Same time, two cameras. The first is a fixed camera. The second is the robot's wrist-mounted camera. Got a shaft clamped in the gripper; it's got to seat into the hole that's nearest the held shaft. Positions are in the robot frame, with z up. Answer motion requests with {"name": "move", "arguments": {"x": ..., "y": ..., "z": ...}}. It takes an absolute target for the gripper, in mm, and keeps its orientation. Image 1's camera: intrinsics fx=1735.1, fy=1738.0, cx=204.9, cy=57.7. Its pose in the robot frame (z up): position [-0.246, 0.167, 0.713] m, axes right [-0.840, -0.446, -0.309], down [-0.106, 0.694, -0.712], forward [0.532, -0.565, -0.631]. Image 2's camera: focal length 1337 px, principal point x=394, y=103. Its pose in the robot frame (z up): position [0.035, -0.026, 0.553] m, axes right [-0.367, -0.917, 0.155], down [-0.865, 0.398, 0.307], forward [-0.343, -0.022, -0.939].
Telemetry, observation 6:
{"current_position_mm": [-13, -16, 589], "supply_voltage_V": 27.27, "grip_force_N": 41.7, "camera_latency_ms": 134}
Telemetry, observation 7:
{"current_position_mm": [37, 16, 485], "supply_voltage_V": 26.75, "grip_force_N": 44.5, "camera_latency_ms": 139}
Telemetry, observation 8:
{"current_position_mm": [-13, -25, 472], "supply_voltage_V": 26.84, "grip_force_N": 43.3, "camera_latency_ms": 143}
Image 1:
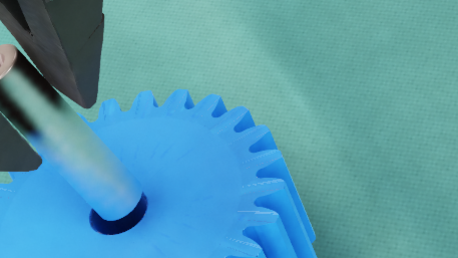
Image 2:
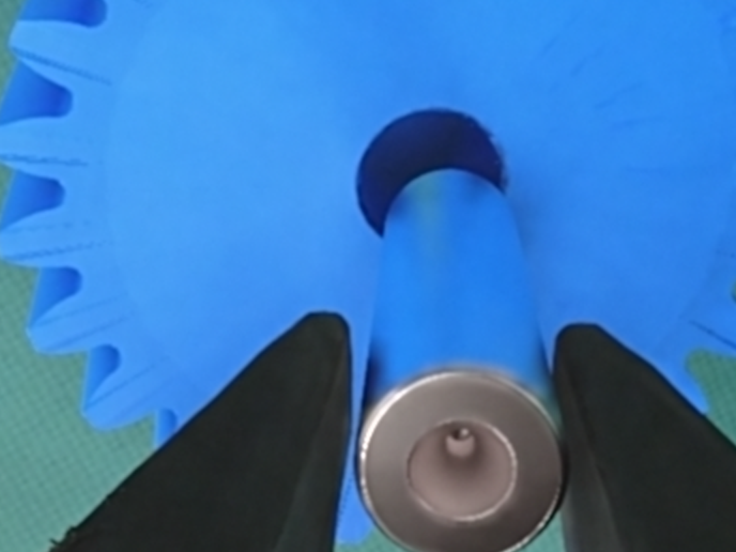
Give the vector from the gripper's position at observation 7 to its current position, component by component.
[-50, -41, -13]

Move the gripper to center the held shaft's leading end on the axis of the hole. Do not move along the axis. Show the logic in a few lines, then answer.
Now at [-13, -25, 472]
Move by [3, 0, 0]
x: -13 + 3 = -10
y: -25 + 0 = -25
z: 472 + 0 = 472
=> {"name": "move", "arguments": {"x": -10, "y": -25, "z": 472}}
